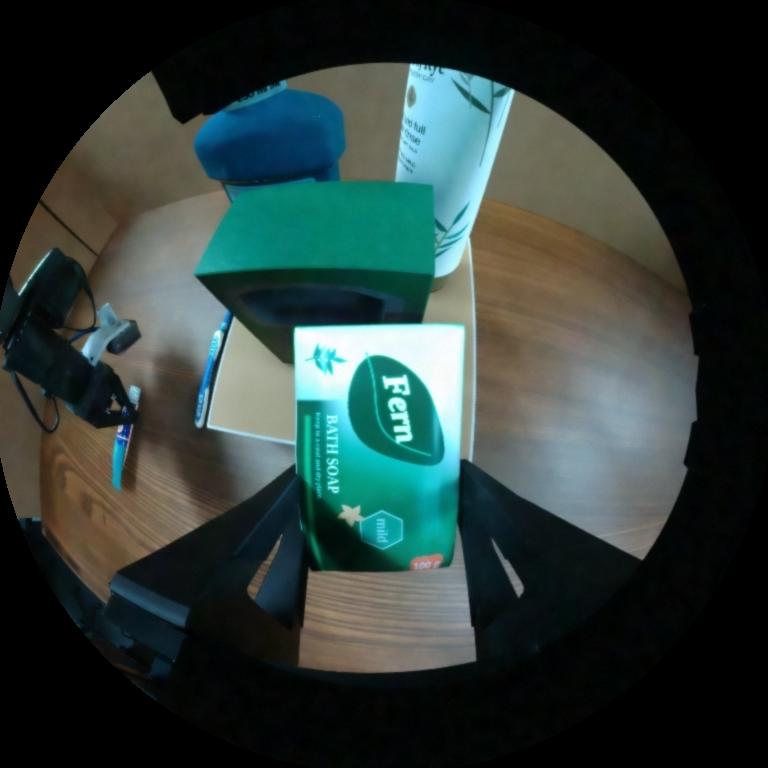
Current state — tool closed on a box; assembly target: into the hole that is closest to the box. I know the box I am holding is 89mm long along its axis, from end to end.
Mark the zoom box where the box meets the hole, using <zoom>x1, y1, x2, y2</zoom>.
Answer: <zoom>150, 270, 590, 710</zoom>
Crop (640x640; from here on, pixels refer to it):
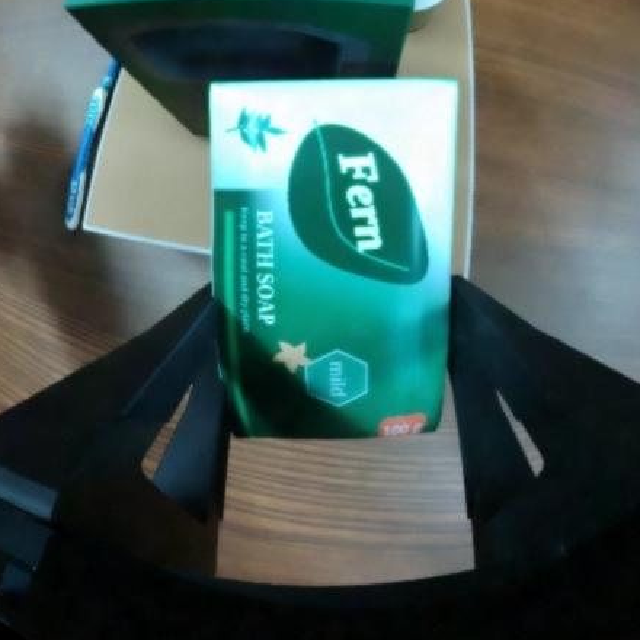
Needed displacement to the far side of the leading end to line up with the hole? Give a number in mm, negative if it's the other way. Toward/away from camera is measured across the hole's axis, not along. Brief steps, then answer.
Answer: Leading end at [335, 84], hole at [236, 57]
Gap along the axis ≈ 7.3 mm
Pushed straight in, it lands at [338, 58]
Its miss has a component of 15.1 px to the near side
Scale that way ≈ 1.89 px/mm
Offset = 15.1 / 1.89 = 8.0 mm
So: 8.0
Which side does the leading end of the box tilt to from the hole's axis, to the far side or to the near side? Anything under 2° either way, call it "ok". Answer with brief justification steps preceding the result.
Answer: If it were straight, the box would be seen about 64° from end-on
It's seen about 76° from end-on
Its back end leans 76 - 64 = 12° to the far side, so its leading end points to the near side
So: near side
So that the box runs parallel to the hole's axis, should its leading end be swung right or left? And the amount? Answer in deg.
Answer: 8° right
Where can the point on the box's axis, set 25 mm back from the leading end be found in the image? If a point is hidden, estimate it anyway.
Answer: [336, 188]
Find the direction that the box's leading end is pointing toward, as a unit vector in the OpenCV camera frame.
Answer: [-0.01, -1.00, 0.03]
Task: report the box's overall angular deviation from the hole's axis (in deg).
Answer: 14
